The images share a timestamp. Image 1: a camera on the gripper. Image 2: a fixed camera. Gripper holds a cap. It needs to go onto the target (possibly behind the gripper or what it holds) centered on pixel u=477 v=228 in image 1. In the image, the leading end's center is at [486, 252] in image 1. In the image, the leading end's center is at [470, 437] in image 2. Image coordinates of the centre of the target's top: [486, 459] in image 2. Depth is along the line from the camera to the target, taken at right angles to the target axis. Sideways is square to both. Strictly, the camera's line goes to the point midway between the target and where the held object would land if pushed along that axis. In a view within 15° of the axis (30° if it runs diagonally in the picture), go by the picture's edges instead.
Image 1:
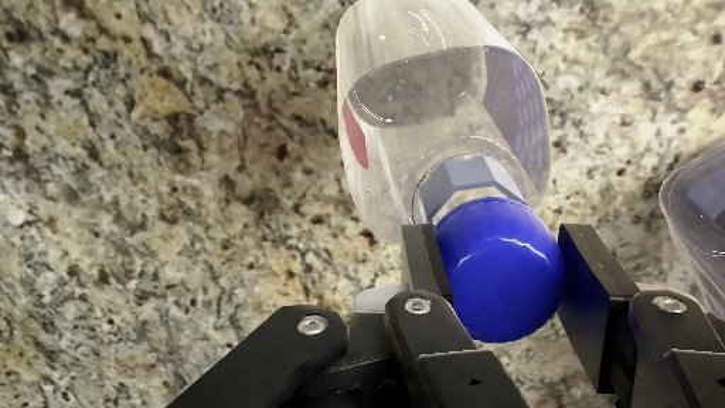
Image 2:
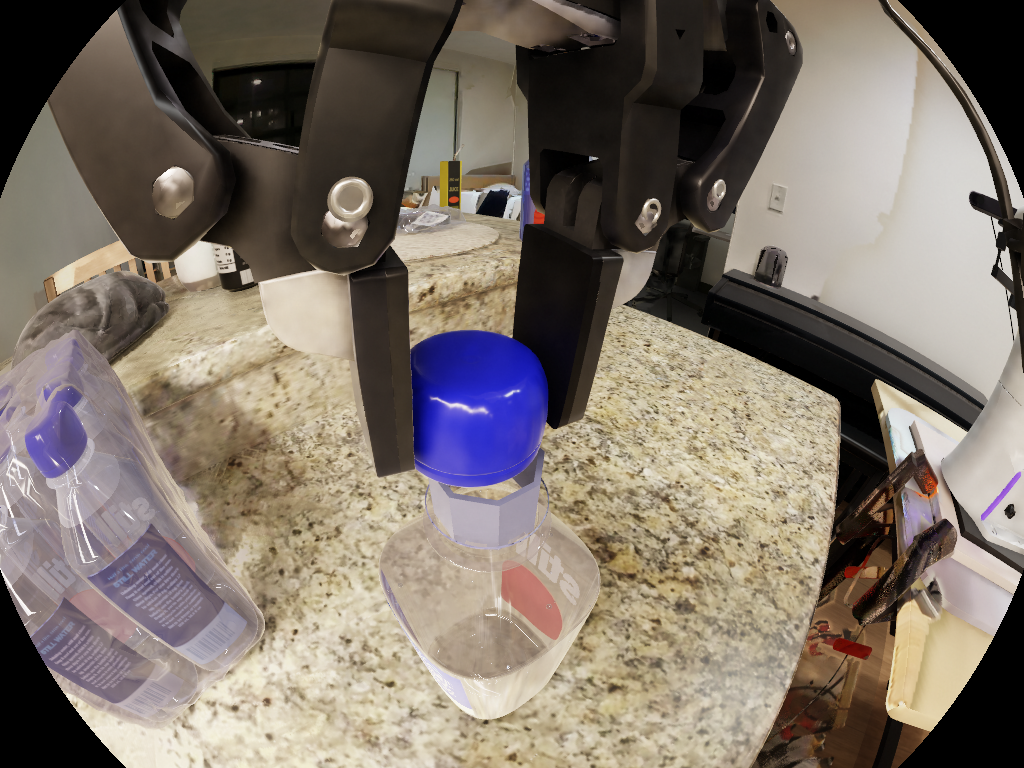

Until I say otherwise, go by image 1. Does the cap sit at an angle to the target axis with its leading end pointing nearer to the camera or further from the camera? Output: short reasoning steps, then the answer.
If it were straight, the cap would be seen about 32° from end-on
It's seen about 29° from end-on
Its back end leans 32 - 29 = 3° nearer to the camera, so its leading end points further from the camera
Answer: Further
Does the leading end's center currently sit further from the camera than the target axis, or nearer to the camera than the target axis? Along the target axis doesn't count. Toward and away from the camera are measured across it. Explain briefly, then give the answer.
Image 1: leading end at [486, 252], target at [477, 228]
Image 2: leading end at [470, 437], target at [486, 459]
Let g be the gap along the axis, d the offset away from image 1's camera, and s the offset to the right in image 1
s ≈ -0.2 mm
In image 1 it looks 6.2 mm out along the axis: 0.49 g + 0.87 d = 6.2
In image 2 it looks 4.9 mm out along the axis: 0.71 g + 0.47 d - 0.52 s = 4.9
Solving: g = 3.2 mm, d = 5.3 mm
Answer: Further
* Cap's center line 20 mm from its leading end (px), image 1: [502, 293]
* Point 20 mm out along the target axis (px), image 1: [493, 270]
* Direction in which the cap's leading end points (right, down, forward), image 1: [-0.02, -0.40, 0.92]
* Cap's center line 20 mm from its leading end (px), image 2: [470, 359]
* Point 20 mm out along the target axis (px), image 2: [487, 383]
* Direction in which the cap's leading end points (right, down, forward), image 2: [-0.07, 0.82, 0.56]
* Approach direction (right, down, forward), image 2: [-0.04, 0.84, 0.54]
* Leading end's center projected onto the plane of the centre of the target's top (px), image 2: [470, 448]
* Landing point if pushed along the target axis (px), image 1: [483, 246]
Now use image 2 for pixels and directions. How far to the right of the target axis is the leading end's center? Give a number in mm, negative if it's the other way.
-3.7
